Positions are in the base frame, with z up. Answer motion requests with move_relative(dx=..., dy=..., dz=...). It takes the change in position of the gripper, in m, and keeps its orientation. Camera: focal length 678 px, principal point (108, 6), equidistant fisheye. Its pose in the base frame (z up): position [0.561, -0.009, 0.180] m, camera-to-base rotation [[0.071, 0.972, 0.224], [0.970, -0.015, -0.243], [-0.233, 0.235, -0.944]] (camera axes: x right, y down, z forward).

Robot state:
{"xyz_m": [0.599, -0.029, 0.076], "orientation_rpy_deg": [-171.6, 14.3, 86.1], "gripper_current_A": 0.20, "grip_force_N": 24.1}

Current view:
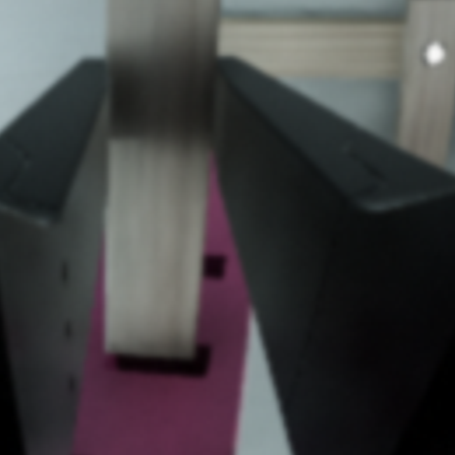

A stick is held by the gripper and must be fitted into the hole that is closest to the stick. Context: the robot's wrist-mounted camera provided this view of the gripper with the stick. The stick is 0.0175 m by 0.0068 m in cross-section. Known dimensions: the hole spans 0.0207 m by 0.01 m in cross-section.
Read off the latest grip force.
24.1 N
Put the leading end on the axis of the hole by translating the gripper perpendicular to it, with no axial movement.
move_relative(dx=0.000, dy=0.002, dz=0.002)
